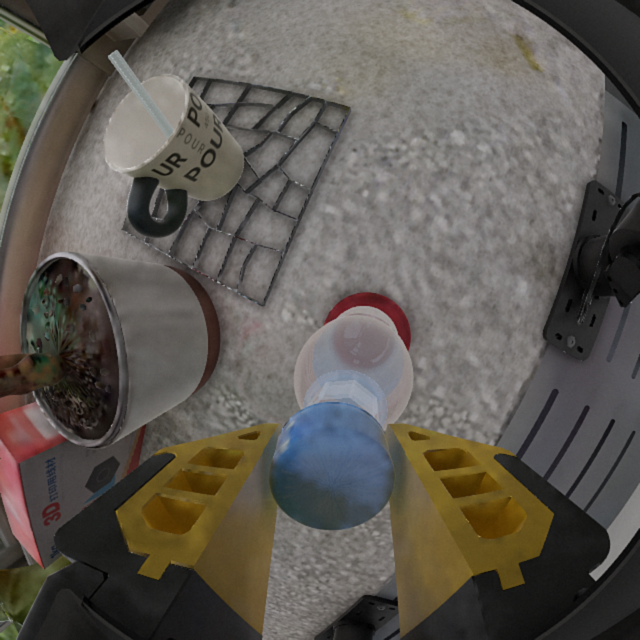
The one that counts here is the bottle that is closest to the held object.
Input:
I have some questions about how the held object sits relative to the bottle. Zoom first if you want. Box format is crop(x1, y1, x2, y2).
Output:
crop(270, 360, 470, 560)
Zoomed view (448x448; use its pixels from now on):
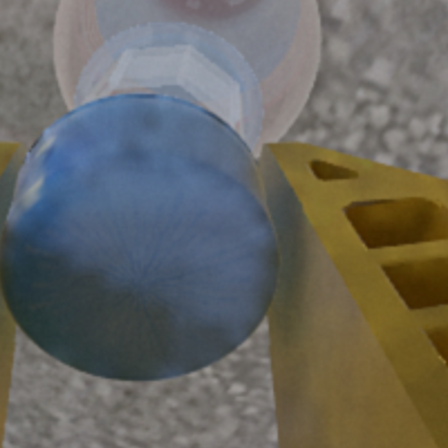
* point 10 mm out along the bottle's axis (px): (144, 191)
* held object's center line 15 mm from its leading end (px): (138, 265)
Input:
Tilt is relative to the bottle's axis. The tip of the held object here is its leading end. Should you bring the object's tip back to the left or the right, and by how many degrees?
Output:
The right, 7°
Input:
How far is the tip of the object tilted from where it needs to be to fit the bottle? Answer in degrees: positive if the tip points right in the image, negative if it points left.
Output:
-7°
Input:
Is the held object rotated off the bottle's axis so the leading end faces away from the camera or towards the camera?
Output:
away
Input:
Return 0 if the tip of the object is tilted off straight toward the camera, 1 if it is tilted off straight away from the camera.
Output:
1
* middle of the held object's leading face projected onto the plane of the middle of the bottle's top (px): (149, 171)
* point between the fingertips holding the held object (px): (139, 172)
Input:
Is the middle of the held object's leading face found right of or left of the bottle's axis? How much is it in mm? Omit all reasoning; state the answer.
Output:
left, 0.2 mm
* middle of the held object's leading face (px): (139, 204)
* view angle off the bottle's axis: 26°
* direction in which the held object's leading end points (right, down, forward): [0.04, -0.07, 1.00]
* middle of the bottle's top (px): (154, 159)
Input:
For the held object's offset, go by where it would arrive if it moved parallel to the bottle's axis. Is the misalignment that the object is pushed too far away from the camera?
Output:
Yes
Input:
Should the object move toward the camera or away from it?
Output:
toward
